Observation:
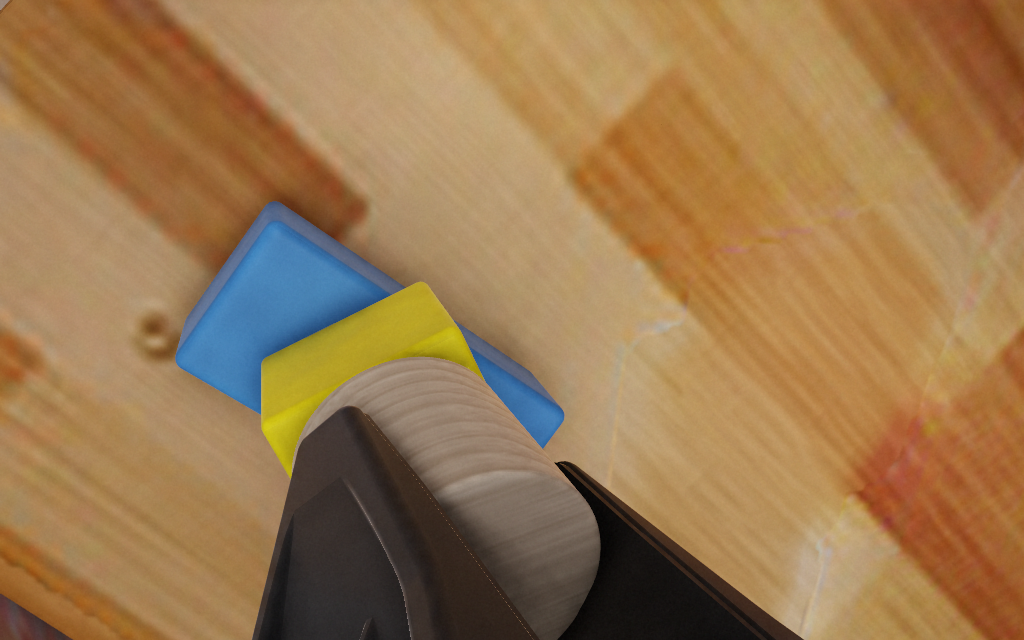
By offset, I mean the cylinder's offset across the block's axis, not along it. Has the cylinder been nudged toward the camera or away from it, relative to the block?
Toward it
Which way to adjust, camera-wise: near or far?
Far.
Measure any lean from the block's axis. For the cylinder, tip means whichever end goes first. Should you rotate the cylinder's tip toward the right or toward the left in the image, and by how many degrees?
Toward the right, 7°
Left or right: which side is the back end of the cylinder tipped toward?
Right
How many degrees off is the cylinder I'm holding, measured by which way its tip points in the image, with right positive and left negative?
-7°
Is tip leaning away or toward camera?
toward
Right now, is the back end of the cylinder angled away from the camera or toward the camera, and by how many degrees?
Away from the camera, 12 degrees
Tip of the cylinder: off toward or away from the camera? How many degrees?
Toward, 12°
